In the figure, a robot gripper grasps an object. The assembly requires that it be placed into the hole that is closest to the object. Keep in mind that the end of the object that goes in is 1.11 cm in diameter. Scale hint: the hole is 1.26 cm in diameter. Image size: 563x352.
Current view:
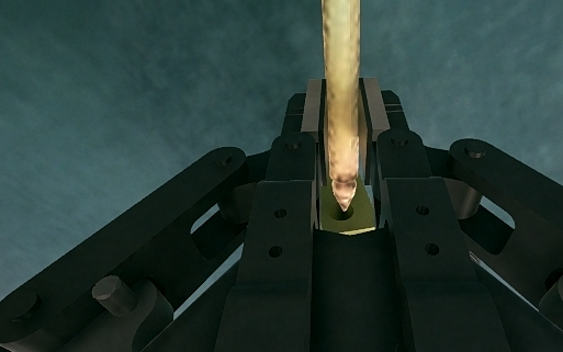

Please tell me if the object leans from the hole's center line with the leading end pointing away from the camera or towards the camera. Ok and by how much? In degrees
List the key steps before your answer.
If it were straight, the object would be seen about 44° from end-on
It's seen about 54° from end-on
Its rear end leans 54 - 44 = 10° away from the camera, so its leading end points towards the camera
Answer: Towards, 10°
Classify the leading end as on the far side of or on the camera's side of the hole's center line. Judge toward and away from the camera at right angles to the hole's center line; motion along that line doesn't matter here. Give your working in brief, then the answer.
Leading end at [344, 210], hole at [340, 211]
Gap along the axis ≈ 3.0 mm
Pushed straight in, it lands at [344, 214]
Its miss has a component of 3.4 px towards the camera
Scale that way ≈ 1.49 px/mm
Offset = 3.4 / 1.49 = 2.3 mm
Answer: Camera's side
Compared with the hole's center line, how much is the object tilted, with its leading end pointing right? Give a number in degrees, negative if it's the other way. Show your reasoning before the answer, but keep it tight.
Leading end at [344, 210]
50 mm back along its center line: [342, 106]
If it were straight, that would be at [343, 115]
The difference has a component of 1.0 px left
At about 2.64 px/mm, that's 1.0 / 2.64 = 0.4 mm
Its rear end leans asin(0.4 / 50) = 0° that way
Answer: 0
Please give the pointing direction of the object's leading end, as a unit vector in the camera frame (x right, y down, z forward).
[0.04, 0.83, 0.55]
